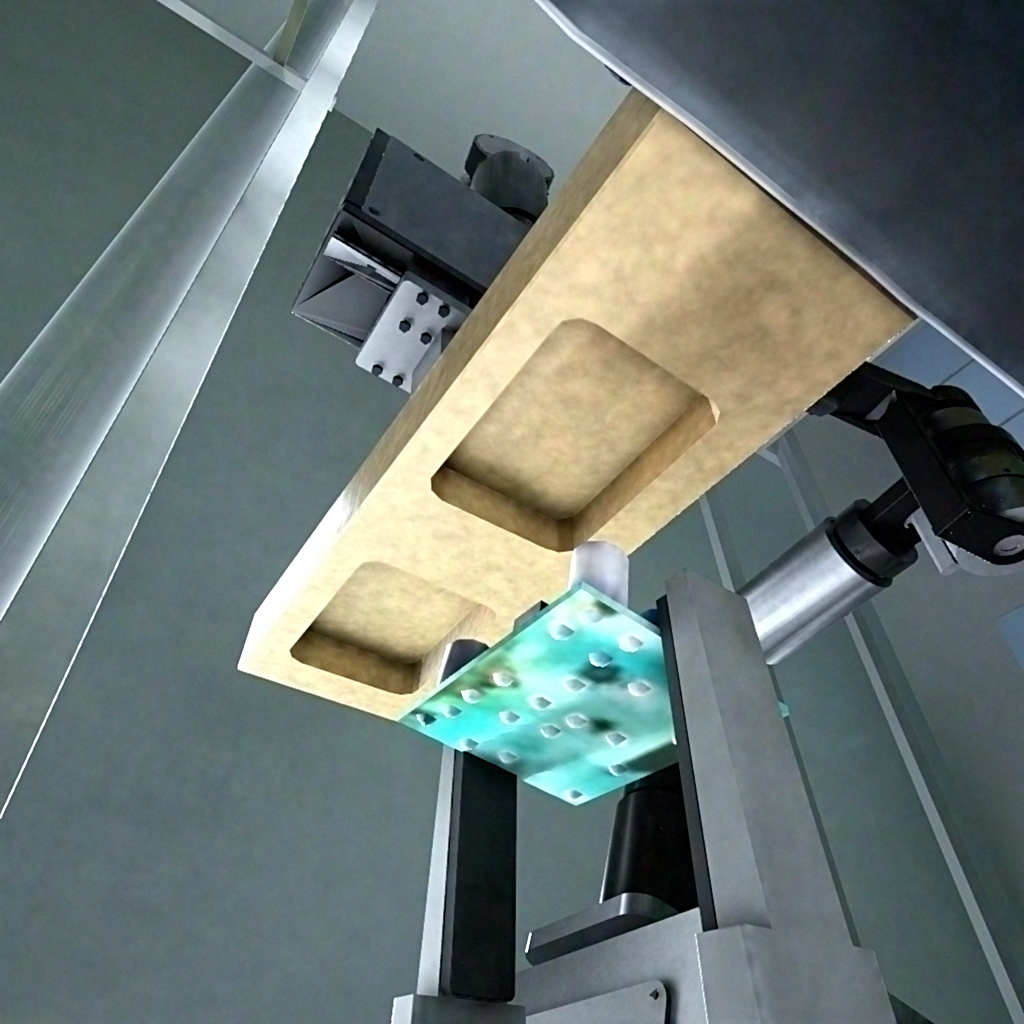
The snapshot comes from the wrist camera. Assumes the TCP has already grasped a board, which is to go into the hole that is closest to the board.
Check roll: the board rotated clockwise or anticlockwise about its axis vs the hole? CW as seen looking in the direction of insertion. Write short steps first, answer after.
Across its leading end, its midline runs from (508, 595) to (649, 679)
Matched to the hole, that would run from (506, 597) to (651, 677)
So it's rolled about 2° clockwise
So: clockwise
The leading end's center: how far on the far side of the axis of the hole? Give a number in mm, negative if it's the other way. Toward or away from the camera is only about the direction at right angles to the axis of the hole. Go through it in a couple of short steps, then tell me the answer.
Leading end at (581, 639), hole at (568, 453)
Gap along the axis ≈ 31.7 mm
Pushed straight in, it lands at (573, 517)
Its miss has a component of 64.2 px further from the camera
Scale that way ≈ 3.49 px/mm
Offset = 64.2 / 3.49 = 18.4 mm
So: 18.4
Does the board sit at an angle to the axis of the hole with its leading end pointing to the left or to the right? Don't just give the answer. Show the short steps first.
Leading end at (581, 639)
10 mm back along its center line: (577, 685)
If it were straight, that would be at (585, 686)
The difference has a component of 7.1 px to the left
At about 5.69 px/mm, that's 7.1 / 5.69 = 1.2 mm
Its rear end leans asin(1.2 / 10) = 7° that way, so its leading end points to the right
So: right
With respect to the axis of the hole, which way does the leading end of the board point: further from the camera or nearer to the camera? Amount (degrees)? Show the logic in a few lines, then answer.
Leading end at (581, 639)
10 mm back along its center line: (577, 685)
If it were straight, that would be at (585, 686)
The difference has a component of 1.1 px nearer to the camera
At about 3.02 px/mm, that's 1.1 / 3.02 = 0.4 mm
Its rear end leans asin(0.4 / 10) = 2° that way, so its leading end points further from the camera
So: 2° further
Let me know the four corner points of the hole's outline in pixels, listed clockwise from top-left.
(571, 307), (732, 412), (565, 559), (420, 490)
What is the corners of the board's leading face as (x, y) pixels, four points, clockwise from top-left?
(437, 649), (597, 527), (746, 627), (570, 720)
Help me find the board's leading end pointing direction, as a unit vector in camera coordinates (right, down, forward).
[0.14, -0.69, 0.71]
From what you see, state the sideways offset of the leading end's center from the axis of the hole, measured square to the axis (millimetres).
18.4
